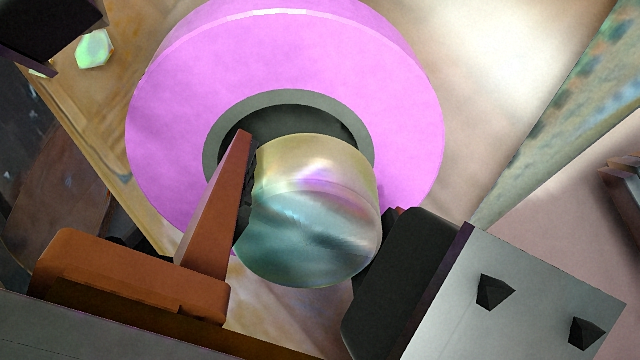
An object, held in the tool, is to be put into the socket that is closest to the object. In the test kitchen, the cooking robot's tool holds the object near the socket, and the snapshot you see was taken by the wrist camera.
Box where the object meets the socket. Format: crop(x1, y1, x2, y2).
crop(90, 0, 420, 330)
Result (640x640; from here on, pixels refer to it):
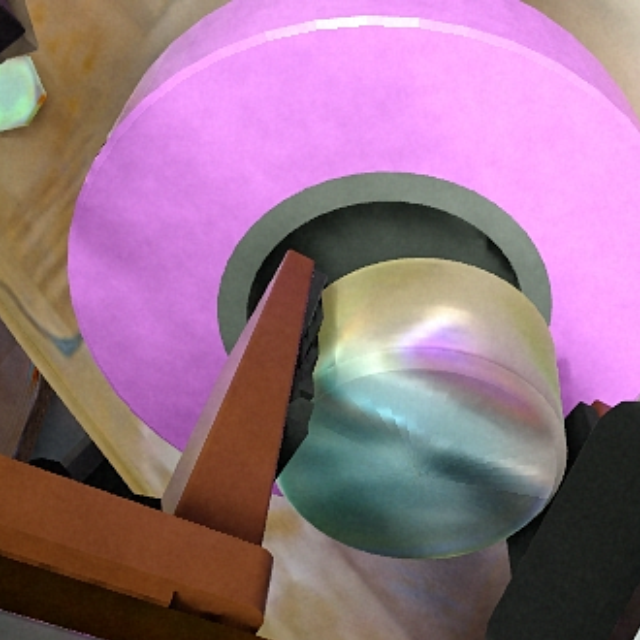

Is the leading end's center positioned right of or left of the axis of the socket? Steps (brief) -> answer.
Leading end at [420, 374], socket at [386, 325]
Gap along the axis ≈ 8.1 mm
Pushed straight in, it lands at [419, 343]
Its miss has a component of 32.2 px right
Scale that way ≈ 5.58 px/mm
Offset = 32.2 / 5.58 = 5.8 mm
Final answer: Right

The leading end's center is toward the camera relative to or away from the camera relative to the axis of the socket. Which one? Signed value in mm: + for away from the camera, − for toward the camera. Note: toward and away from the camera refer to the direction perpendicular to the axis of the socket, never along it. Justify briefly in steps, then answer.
Leading end at [420, 374], socket at [386, 325]
Gap along the axis ≈ 8.1 mm
Pushed straight in, it lands at [419, 343]
Its miss has a component of 19.2 px away from the camera
Scale that way ≈ 4.26 px/mm
Offset = 19.2 / 4.26 = 4.5 mm
Final answer: 4.5
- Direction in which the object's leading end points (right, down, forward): [0.01, -0.65, 0.76]
